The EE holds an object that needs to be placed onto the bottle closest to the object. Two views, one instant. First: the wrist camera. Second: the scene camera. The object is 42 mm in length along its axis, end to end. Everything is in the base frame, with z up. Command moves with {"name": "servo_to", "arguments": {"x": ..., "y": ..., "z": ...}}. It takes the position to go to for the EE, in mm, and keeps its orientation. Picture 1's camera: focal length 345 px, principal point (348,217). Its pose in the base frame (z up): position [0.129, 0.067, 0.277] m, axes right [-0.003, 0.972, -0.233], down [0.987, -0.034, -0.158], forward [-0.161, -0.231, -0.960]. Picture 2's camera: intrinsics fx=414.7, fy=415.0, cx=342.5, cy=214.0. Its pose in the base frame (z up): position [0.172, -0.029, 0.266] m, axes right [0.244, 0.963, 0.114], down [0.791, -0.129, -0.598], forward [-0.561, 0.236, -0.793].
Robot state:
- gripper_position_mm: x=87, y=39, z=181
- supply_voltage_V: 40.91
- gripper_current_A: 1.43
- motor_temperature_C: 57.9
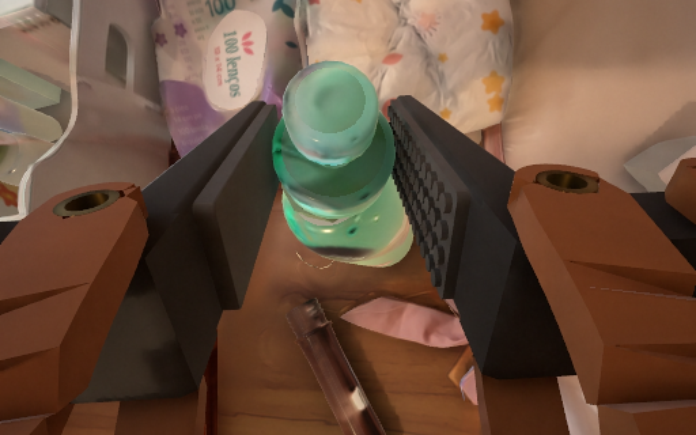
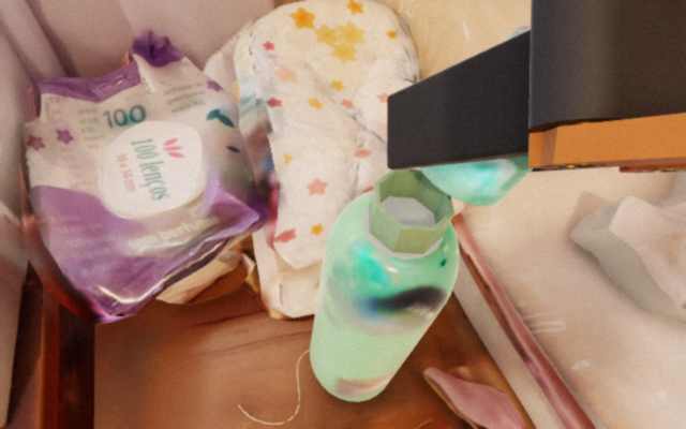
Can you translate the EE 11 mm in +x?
{"name": "servo_to", "arguments": {"x": 98, "y": 39, "z": 181}}
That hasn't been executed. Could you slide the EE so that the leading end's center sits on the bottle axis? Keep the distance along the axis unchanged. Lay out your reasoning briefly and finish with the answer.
Now at x=87, y=39, z=181
Move by x=-1, y=-11, z=0
x: 87 - 1 = 86
y: 39 - 11 = 28
z: 181 + 0 = 181
Answer: {"name": "servo_to", "arguments": {"x": 86, "y": 28, "z": 181}}
